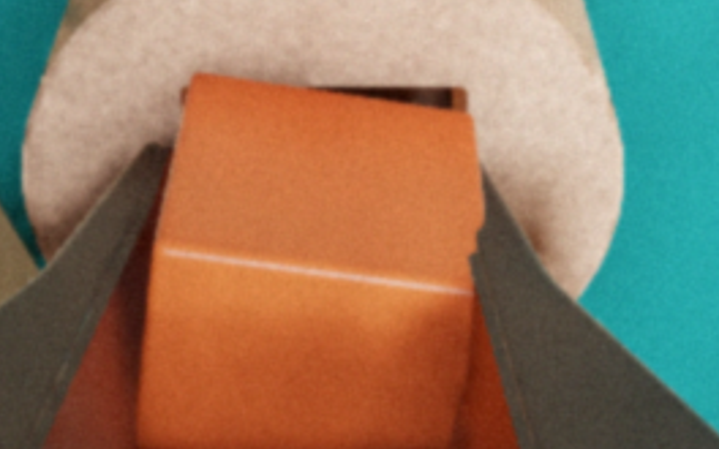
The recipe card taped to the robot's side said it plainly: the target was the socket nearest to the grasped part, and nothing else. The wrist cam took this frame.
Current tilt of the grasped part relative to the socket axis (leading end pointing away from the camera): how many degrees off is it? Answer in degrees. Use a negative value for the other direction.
+2
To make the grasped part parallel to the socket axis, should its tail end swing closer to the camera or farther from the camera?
farther
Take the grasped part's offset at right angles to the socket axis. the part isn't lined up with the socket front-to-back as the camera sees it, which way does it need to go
back, away from the camera
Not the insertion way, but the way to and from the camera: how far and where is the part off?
1.5 mm too close to the camera
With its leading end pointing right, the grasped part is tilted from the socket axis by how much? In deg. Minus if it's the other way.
+1
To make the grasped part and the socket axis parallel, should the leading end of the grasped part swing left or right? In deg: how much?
left, 1°
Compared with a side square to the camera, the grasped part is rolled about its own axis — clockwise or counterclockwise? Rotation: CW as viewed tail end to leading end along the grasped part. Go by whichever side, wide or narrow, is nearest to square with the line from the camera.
clockwise
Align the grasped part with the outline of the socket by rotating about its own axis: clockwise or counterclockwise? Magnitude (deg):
counterclockwise, 9°
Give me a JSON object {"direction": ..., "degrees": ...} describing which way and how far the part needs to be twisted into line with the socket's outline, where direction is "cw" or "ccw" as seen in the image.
{"direction": "ccw", "degrees": 9}
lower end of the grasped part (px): (313, 205)
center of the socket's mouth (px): (325, 202)
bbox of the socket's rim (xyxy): [179, 85, 468, 305]
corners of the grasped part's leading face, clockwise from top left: (192, 66), (475, 110), (419, 326), (163, 292)
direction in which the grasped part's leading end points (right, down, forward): [-0.01, -0.53, 0.85]
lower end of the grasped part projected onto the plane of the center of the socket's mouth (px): (313, 191)
